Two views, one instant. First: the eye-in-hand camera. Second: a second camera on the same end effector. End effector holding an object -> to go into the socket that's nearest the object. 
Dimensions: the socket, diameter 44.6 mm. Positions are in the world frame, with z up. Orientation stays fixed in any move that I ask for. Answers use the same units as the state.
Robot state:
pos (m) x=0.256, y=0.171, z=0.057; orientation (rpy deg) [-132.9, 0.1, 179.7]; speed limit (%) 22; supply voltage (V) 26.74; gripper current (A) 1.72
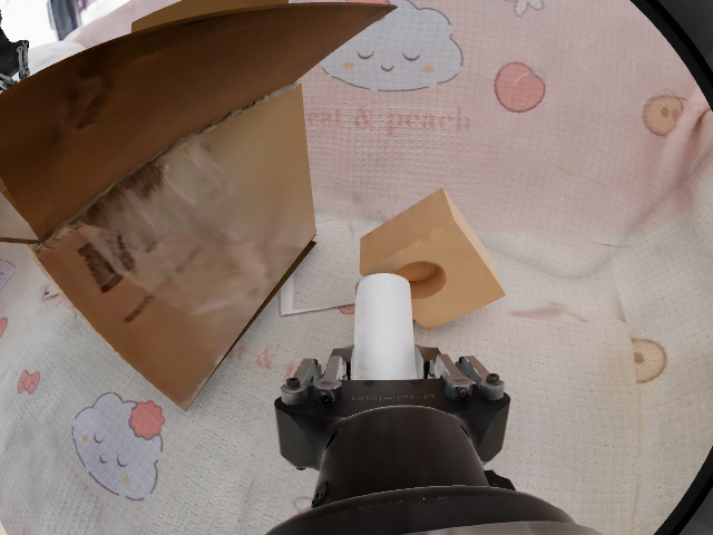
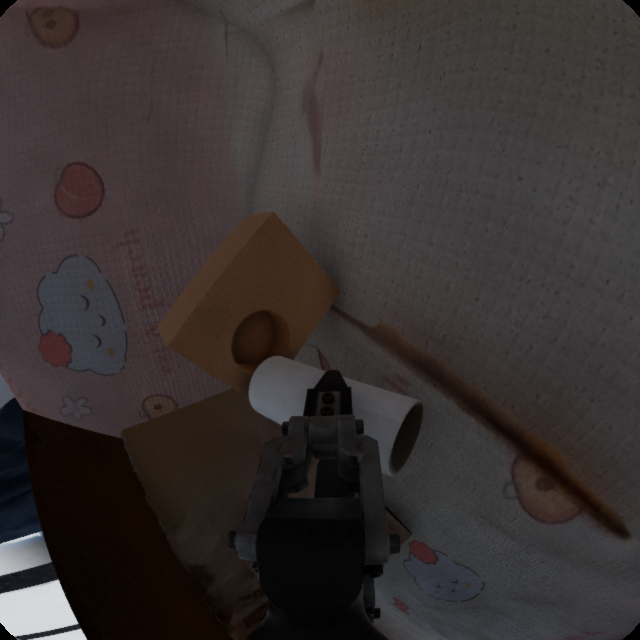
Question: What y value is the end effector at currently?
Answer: 0.171 m
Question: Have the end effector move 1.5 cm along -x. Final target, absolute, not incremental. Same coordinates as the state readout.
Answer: x=0.241, y=0.171, z=0.057
